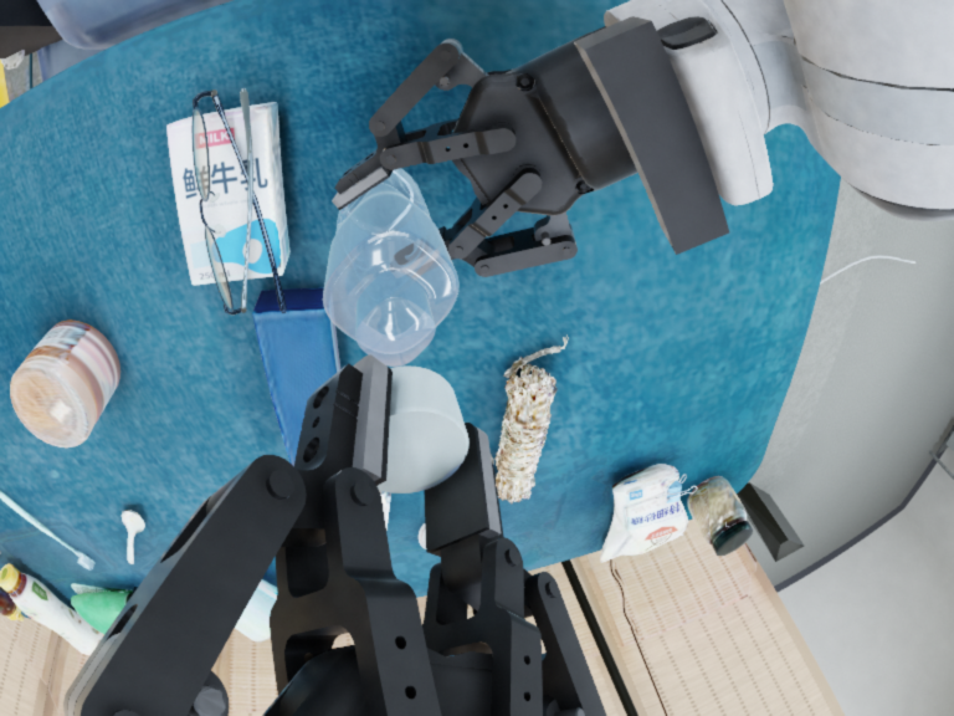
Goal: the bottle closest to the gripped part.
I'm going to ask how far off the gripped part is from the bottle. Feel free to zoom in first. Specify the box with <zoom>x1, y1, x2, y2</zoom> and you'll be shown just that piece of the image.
<zoom>310, 230, 560, 480</zoom>
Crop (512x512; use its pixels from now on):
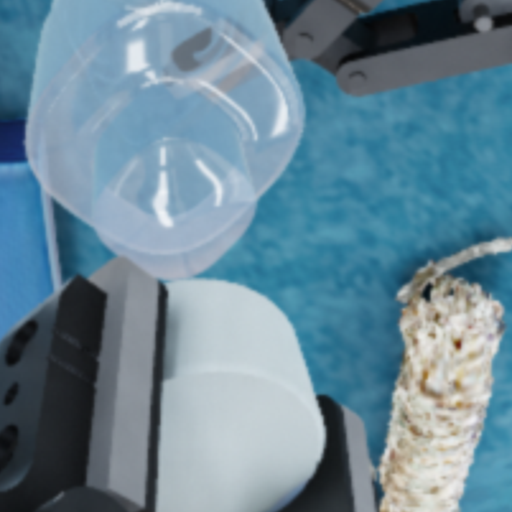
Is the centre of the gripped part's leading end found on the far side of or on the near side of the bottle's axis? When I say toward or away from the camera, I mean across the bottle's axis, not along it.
far side
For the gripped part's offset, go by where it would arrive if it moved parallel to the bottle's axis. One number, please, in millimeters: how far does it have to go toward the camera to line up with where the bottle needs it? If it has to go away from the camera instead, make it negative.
+7 mm
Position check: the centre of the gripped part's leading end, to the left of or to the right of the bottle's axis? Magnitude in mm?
2 mm left
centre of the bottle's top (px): (175, 212)
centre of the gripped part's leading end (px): (187, 373)
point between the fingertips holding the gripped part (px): (201, 401)
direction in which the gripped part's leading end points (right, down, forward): [-0.24, -0.57, 0.79]
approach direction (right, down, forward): [-0.22, -0.56, 0.80]
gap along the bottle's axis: 33 mm
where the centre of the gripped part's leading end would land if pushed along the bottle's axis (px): (169, 250)
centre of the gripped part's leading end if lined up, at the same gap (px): (194, 332)
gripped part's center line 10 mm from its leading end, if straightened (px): (195, 419)
